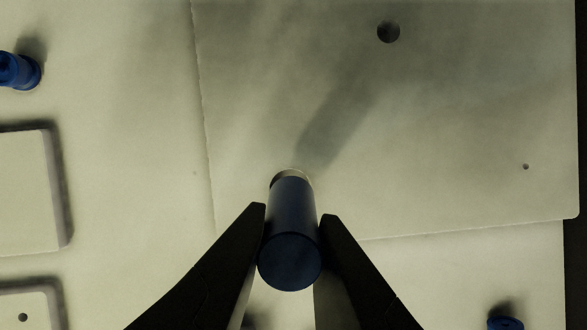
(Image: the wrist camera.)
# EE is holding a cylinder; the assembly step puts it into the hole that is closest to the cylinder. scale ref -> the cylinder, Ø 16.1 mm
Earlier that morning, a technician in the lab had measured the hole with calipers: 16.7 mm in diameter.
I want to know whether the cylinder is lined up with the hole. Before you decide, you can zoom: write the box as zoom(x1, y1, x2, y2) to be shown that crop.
zoom(210, 140, 360, 290)
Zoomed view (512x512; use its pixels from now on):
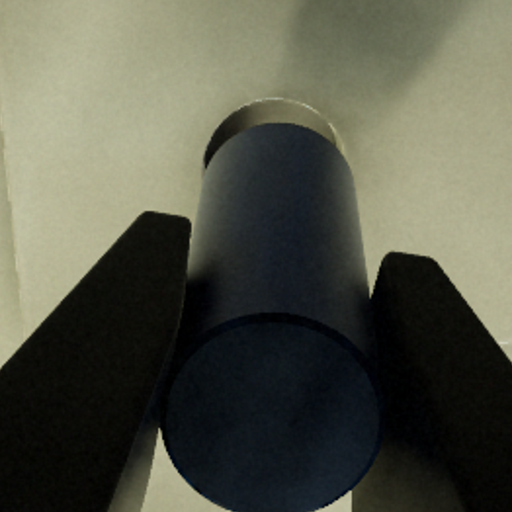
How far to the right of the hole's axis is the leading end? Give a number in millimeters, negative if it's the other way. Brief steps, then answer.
Leading end at (278, 195), hole at (275, 170)
Gap along the axis ≈ 17.6 mm
Pushed straight in, it lands at (272, 169)
Its miss has a component of 2.9 px left
Scale that way ≈ 8.55 px/mm
Offset = 2.9 / 8.55 = 0.3 mm
=> -0.3
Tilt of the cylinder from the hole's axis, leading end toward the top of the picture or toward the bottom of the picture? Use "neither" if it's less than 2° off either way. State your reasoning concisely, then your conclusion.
Leading end at (278, 195)
30 mm back along its center line: (275, 311)
If it were straight, that would be at (293, 256)
The difference has a component of 55.4 px toward the bottom of the picture
At about 11.74 px/mm, that's 55.4 / 11.74 = 4.7 mm
Its tail end leans asin(4.7 / 30) = 9° that way, so its leading end points toward the top of the picture
=> Up
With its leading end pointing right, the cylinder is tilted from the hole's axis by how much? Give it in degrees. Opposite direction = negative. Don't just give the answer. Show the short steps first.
Leading end at (278, 195)
30 mm back along its center line: (275, 311)
If it were straight, that would be at (293, 256)
The difference has a component of 18.3 px left
At about 11.94 px/mm, that's 18.3 / 11.94 = 1.5 mm
Its tail end leans asin(1.5 / 30) = 3° that way, so its leading end points right
=> 3
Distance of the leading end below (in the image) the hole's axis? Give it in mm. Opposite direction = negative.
-0.2
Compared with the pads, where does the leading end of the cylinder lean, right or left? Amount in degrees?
Right, 2°
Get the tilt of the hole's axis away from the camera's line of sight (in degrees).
9°
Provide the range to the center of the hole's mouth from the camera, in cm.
16.5 cm
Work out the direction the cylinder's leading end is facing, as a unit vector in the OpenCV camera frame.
[0.00, -0.25, 0.97]
